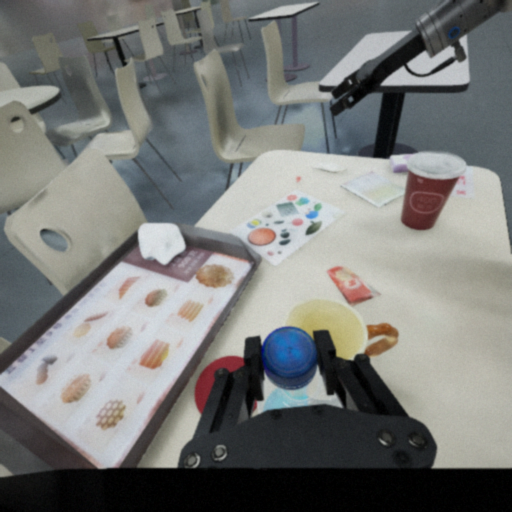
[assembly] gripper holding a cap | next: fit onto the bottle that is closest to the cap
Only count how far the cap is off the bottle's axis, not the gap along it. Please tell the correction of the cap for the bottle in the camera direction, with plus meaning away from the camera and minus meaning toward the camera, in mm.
+7.0 mm

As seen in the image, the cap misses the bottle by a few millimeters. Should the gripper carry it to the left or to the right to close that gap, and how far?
To the right, 5.0 mm

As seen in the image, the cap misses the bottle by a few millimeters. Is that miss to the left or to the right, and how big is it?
To the left, 5.0 mm

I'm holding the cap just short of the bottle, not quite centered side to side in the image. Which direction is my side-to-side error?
Leftward.
